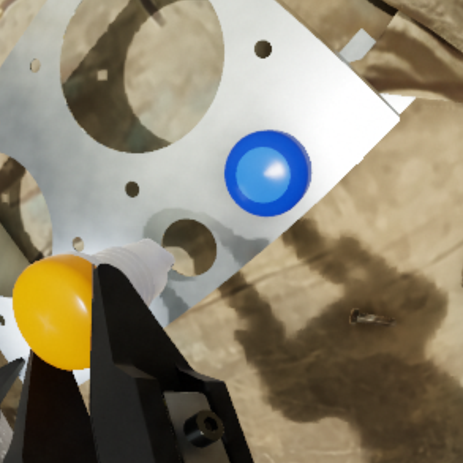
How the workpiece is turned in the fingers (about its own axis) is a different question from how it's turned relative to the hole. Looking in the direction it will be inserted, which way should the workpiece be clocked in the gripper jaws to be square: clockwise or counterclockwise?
Clockwise

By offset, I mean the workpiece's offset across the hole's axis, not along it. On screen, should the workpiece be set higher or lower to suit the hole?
lower
